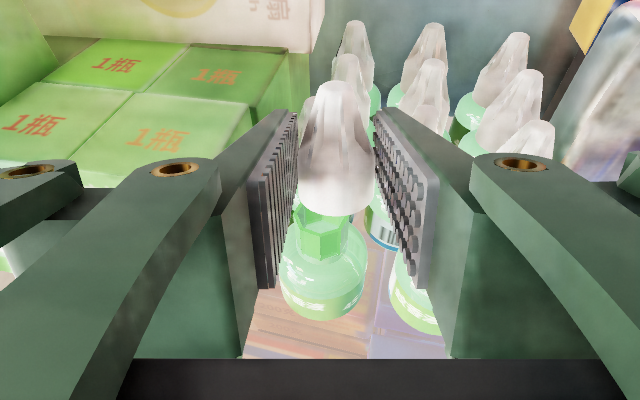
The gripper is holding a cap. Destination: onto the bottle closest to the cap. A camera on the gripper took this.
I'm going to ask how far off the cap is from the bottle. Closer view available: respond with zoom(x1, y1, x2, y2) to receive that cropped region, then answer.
zoom(200, 60, 430, 290)
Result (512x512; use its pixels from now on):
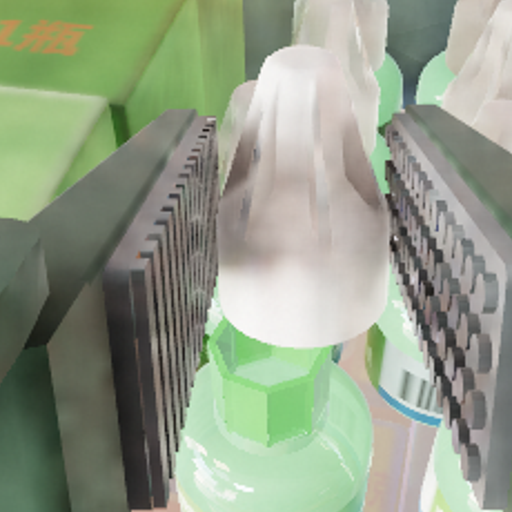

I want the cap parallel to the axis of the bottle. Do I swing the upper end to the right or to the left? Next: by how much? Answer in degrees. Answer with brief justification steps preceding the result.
Leading end at x=302, y=293
30 mm back along its center line: x=302, y=121
If it were straight, that would be at x=307, y=139
The difference has a component of 5.0 px to the left
At about 7.38 px/mm, that's 5.0 / 7.38 = 0.7 mm
Its upper end leans asin(0.7 / 30) = 1° that way, so its leading end points to the right
So: 1° right

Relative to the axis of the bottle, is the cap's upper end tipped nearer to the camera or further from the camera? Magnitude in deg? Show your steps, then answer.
Leading end at x=302, y=293
30 mm back along its center line: x=302, y=121
If it were straight, that would be at x=307, y=139
The difference has a component of 19.2 px further from the camera
At about 4.34 px/mm, that's 19.2 / 4.34 = 4.4 mm
Its upper end leans asin(4.4 / 30) = 8° that way, so its leading end points nearer to the camera
So: 8° further
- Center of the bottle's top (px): x=270, y=343
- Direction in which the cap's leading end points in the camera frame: [0.03, 0.77, 0.63]
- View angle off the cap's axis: 52°
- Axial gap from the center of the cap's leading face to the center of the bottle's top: 11.9 mm
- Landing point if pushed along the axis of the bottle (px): x=301, y=340
